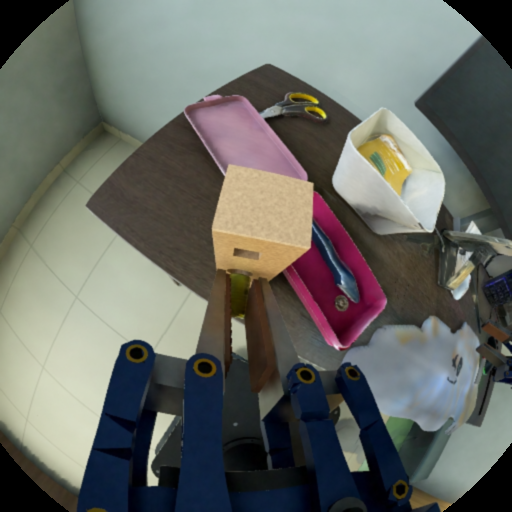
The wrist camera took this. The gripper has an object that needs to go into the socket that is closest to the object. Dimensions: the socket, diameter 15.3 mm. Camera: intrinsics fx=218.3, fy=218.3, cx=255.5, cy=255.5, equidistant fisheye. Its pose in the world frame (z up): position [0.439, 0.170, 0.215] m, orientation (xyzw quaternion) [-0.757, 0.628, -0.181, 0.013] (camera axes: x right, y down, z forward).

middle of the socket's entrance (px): (240, 272)
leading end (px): (239, 275)
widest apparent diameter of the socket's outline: 27 px
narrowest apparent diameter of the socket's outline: 6 px
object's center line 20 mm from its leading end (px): (233, 311)
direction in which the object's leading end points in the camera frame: [0.14, -0.94, 0.30]
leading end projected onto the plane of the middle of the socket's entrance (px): (240, 271)
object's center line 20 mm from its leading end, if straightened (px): (233, 311)
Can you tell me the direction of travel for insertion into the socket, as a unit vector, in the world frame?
[1.00, 0.00, 0.00]
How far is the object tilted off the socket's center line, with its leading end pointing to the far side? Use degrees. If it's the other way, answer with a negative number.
1
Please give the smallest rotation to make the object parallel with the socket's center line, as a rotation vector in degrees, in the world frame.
[0, -1, 0]
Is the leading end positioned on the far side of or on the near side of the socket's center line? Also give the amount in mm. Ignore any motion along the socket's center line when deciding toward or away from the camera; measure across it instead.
Unclear from this view: probably between 12.0 mm to the near side and 0.0 mm. I'd look again from closer, or from another side.
